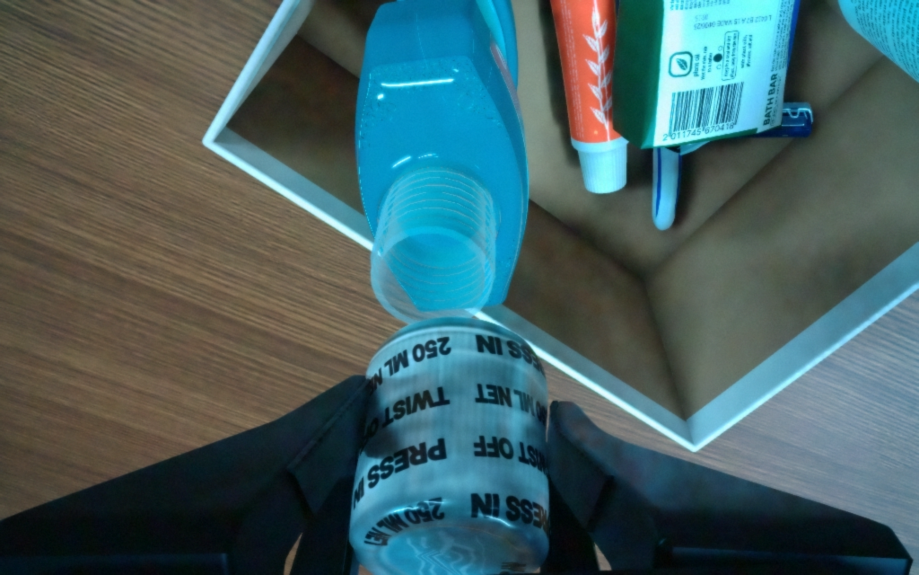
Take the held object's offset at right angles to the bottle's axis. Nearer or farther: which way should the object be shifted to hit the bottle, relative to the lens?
Nearer
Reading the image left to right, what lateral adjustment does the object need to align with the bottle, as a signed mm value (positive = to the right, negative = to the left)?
-6 mm
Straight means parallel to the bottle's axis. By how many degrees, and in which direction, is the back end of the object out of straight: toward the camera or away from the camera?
13°, away from the camera
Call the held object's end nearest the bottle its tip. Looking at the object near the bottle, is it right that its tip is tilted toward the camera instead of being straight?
Yes
